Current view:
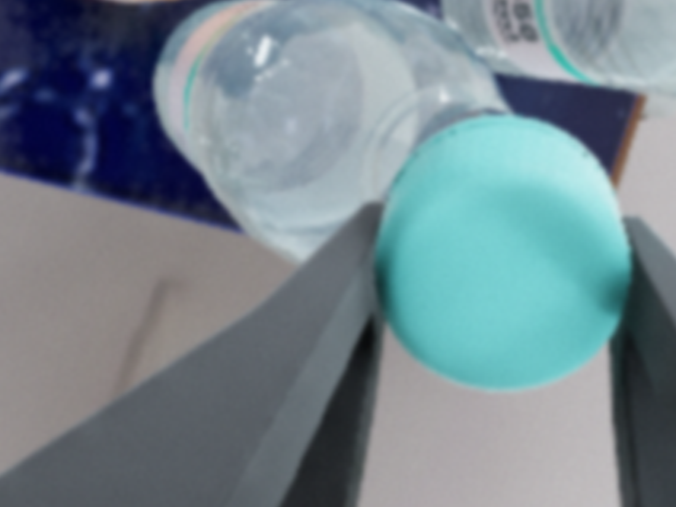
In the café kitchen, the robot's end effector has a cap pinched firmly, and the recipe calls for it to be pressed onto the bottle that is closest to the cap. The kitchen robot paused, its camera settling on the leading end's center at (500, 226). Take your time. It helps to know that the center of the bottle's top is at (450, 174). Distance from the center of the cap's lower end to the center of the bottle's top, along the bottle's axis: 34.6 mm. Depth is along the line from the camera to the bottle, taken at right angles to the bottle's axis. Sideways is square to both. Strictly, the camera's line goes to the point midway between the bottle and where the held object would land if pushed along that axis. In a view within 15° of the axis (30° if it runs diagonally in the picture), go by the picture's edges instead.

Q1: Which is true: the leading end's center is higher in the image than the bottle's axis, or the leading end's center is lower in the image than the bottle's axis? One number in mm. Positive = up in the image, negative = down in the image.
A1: -4
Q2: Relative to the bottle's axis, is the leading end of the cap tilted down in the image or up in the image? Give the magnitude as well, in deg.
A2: 21.1° up
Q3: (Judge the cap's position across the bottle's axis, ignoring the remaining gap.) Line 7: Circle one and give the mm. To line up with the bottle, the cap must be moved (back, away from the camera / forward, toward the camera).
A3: Back, away from the camera, 7 mm
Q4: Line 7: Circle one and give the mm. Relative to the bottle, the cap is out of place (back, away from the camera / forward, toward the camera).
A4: Forward, toward the camera, 7 mm
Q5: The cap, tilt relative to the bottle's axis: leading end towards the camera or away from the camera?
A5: Away
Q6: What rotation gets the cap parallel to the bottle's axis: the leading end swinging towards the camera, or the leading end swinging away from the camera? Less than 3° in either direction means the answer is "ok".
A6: Towards
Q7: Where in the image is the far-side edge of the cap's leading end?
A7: (596, 284)
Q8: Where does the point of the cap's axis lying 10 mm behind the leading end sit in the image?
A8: (501, 260)
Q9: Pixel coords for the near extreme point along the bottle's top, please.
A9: (371, 137)
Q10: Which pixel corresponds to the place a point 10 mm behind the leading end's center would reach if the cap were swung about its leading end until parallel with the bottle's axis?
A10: (537, 244)
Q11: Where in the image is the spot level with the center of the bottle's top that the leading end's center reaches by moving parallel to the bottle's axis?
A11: (408, 179)
